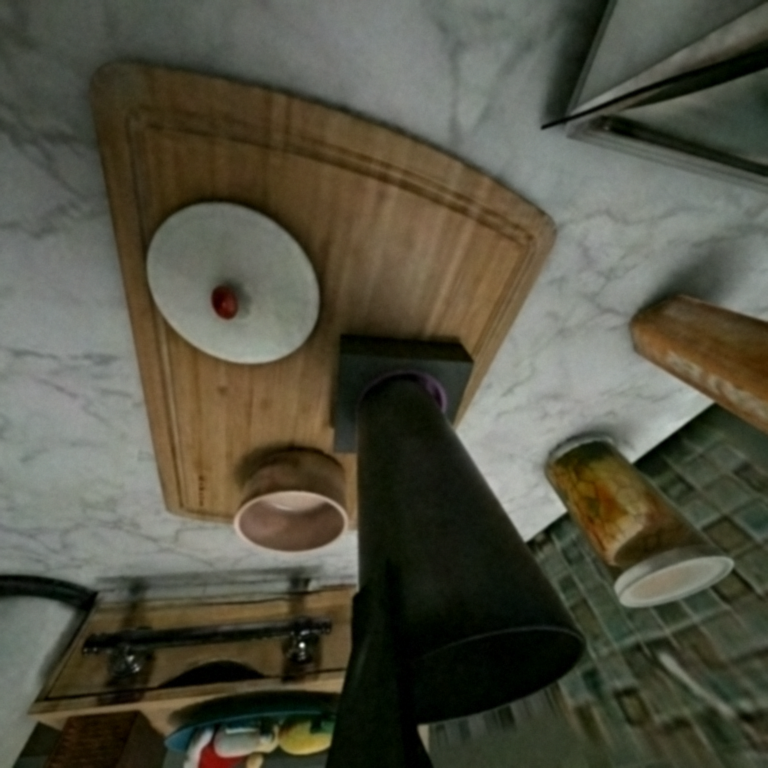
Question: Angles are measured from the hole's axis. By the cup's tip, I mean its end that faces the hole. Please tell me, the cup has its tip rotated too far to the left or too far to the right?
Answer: Too far to the left.

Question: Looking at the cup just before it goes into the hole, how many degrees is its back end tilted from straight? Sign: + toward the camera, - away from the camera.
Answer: +3.2°

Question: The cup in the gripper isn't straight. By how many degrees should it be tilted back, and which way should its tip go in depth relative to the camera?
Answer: 3.2°, tip toward the camera

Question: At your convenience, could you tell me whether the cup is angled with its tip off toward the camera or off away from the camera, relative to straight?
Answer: Away

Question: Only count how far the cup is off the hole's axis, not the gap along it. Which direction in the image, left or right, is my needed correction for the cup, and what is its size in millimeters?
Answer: Right, 5.0 mm

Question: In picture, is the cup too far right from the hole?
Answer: No

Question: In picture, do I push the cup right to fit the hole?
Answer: Yes
